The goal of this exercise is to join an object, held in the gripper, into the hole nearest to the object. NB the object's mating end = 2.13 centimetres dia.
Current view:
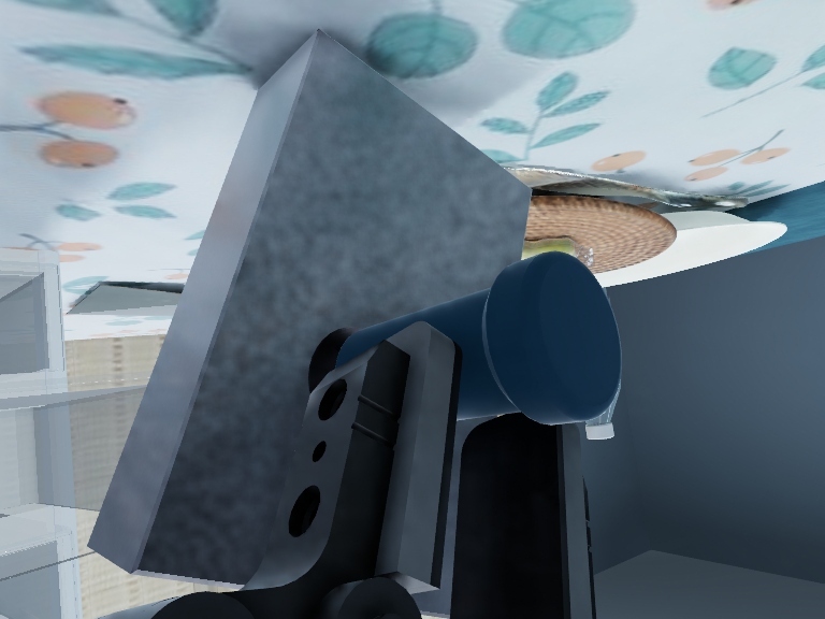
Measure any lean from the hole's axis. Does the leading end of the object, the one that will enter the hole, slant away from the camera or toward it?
toward
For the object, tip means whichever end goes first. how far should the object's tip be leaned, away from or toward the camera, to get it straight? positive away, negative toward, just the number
+6°
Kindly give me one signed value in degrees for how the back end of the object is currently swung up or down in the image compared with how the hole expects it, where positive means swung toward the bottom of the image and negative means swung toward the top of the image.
-4°
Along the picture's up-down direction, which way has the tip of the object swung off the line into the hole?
Downward
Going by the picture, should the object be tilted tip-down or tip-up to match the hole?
tip-up
